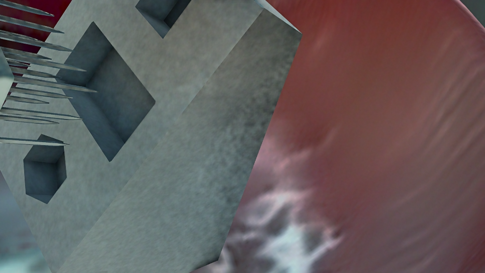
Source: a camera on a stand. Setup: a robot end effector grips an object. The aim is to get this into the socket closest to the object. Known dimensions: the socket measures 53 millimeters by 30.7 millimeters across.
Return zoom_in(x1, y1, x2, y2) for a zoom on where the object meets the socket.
zoom_in(0, 0, 240, 240)
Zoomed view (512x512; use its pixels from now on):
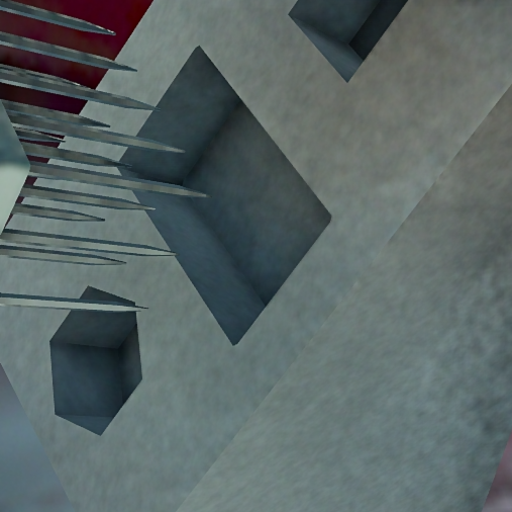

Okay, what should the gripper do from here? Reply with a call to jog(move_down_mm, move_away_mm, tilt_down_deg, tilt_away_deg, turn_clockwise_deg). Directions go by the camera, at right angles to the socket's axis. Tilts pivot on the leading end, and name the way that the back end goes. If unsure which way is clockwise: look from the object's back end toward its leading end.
jog(-0.1, 0.3, -6, -8, -1)

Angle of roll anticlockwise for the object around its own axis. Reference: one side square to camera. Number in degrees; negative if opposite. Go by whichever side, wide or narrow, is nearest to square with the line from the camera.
-33
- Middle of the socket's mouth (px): (215, 189)
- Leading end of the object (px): (131, 166)
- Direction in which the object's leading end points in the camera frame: [0.67, 0.07, 0.74]
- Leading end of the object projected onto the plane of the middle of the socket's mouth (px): (216, 190)
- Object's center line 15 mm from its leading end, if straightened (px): (53, 144)
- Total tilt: 10°
